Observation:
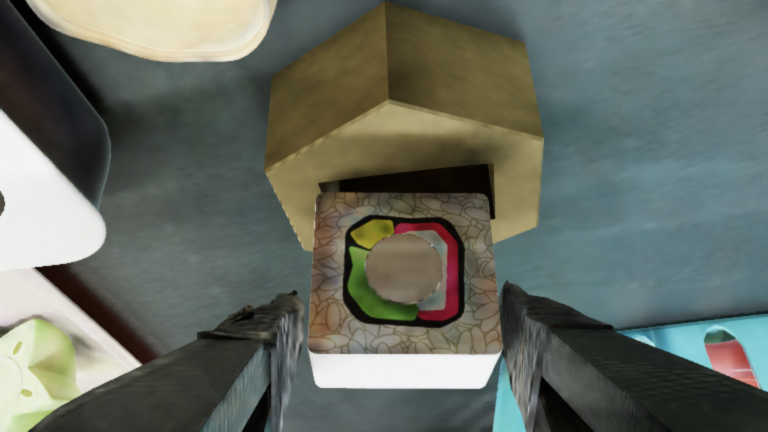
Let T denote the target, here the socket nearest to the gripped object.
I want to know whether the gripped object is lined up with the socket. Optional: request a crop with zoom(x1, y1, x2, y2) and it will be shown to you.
zoom(250, 80, 590, 420)
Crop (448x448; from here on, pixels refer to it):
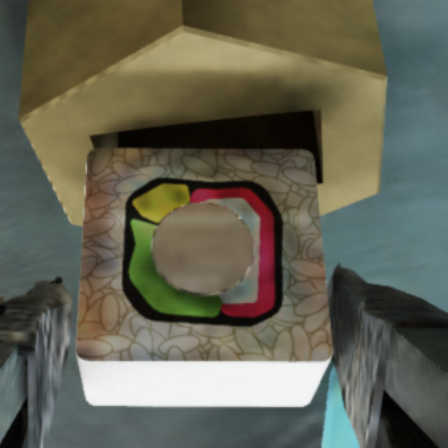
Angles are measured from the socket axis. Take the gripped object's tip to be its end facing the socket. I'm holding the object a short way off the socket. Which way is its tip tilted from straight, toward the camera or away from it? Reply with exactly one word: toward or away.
toward
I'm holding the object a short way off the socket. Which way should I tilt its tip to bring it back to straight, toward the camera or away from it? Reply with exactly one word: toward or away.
away
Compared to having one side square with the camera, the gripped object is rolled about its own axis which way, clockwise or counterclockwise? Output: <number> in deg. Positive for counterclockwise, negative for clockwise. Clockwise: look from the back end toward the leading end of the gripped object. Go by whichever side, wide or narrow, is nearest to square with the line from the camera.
-3
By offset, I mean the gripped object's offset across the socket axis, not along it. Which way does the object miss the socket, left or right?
left
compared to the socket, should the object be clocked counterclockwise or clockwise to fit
counterclockwise
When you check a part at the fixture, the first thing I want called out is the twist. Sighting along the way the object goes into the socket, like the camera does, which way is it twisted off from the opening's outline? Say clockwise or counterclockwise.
clockwise
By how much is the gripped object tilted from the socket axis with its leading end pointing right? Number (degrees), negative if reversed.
1
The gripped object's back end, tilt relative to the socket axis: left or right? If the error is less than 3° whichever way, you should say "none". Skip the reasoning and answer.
none
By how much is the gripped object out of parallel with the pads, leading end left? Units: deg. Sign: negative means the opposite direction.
0
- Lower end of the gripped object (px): (198, 181)
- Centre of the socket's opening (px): (211, 160)
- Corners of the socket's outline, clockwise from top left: (88, 134), (320, 107), (323, 184), (117, 205)
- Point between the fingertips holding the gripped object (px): (196, 298)
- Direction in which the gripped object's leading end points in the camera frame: [0.00, -0.86, 0.52]
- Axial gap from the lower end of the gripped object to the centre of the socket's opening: 4.3 mm
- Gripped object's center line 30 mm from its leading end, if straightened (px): (205, 343)
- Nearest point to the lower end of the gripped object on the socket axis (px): (212, 180)
